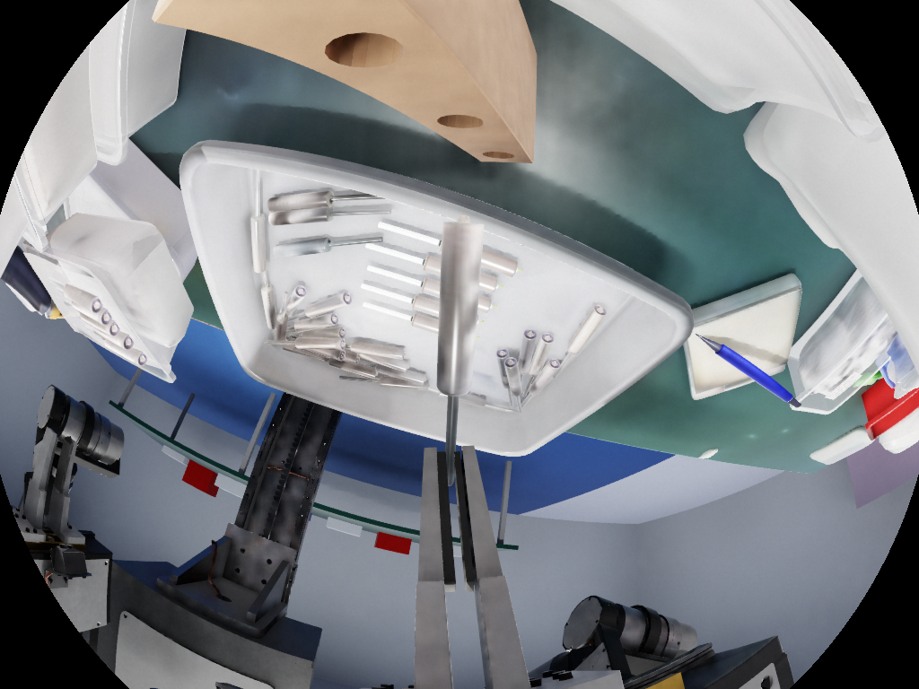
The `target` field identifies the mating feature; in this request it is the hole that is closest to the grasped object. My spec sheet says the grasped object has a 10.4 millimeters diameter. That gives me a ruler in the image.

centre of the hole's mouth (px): (460, 121)
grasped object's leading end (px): (463, 215)
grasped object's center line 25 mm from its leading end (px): (458, 308)
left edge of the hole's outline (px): (436, 121)
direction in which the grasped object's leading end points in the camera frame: [0.06, -0.93, -0.37]
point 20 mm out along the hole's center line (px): (456, 199)
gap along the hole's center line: 23.7 mm
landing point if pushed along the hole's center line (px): (468, 127)

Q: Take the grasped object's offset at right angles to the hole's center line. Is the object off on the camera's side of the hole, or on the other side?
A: the other side

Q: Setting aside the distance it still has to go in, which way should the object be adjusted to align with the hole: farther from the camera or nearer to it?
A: Nearer

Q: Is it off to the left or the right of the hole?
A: right
